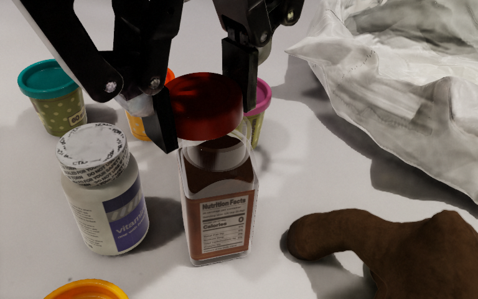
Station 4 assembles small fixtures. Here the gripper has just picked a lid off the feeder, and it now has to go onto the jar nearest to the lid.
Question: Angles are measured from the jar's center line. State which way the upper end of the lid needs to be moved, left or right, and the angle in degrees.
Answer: Right, 3.8 degrees
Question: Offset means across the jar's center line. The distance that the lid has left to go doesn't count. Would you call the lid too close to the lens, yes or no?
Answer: No
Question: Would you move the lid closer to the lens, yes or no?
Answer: Yes
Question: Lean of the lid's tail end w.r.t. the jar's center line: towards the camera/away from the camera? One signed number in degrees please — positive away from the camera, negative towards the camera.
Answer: 2.8
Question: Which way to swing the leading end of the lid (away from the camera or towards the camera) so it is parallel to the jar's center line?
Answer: away
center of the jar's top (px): [216, 127]
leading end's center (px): [202, 114]
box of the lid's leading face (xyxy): [160, 92, 243, 141]
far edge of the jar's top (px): [216, 105]
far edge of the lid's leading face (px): [202, 92]
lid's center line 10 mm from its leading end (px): [200, 99]
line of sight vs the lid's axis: 54.0°
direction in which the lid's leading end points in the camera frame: [0.02, 0.75, 0.66]
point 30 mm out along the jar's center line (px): [217, 80]
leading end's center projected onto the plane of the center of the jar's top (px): [202, 121]
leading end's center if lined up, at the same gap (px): [216, 120]
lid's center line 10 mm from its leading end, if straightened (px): [201, 99]
